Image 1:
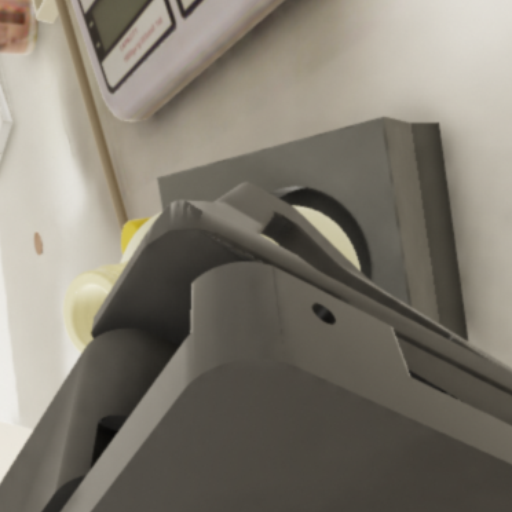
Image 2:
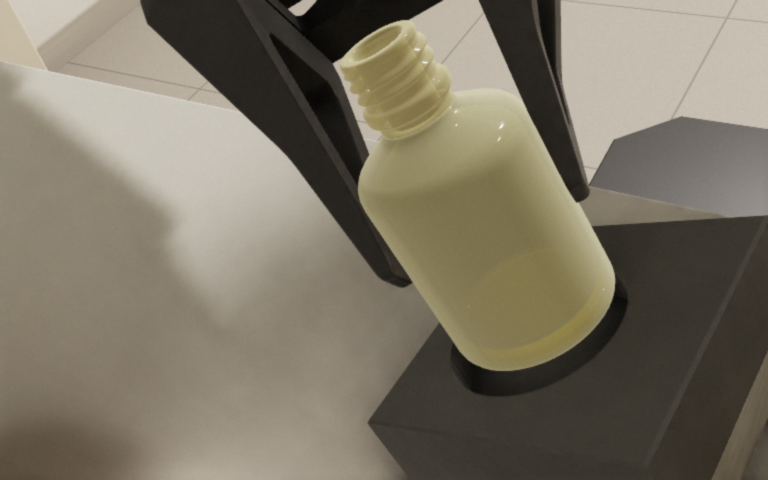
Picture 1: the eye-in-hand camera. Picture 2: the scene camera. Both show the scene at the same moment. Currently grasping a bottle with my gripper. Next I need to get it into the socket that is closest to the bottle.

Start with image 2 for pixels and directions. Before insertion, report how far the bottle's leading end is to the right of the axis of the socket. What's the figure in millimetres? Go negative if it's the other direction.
+1.8
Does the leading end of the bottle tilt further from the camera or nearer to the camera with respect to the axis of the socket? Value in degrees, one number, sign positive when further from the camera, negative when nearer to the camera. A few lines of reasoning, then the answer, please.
If it were straight, the bottle would be seen about 56° from end-on
It's seen about 55° from end-on
Its back end leans 56 - 55 = 1° nearer to the camera, so its leading end points further from the camera
=> +1
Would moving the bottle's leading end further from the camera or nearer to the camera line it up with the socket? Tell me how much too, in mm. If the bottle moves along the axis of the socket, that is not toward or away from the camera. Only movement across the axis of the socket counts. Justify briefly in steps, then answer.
Image 2: leading end at [536, 311], socket at [535, 324]
Image 1: leading end at [297, 280], socket at [295, 269]
Let g be the gap along the axis, d the offset away from image 2's camera, and s the offset to the right in image 2
s ≈ 1.8 mm
In image 2 it looks 2.5 mm out along the axis: 0.83 g + 0.56 d = 2.5
In image 1 it looks 0.1 mm out along the axis: 0.49 g - 0.62 d + 0.61 s = 0.1
Solving: g = 1.3 mm, d = 2.6 mm
=> Nearer, 2.6 mm
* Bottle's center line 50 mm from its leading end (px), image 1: [177, 301]
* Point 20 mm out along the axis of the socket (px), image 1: [256, 276]
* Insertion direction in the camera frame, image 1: [0.54, -0.14, 0.83]
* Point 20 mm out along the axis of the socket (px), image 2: [496, 259]
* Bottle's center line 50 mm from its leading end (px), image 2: [433, 140]
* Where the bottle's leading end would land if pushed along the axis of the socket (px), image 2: [538, 314]
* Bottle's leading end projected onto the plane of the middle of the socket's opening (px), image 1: [299, 279]
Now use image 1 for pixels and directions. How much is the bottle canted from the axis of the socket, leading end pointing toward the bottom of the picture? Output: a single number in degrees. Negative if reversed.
+1
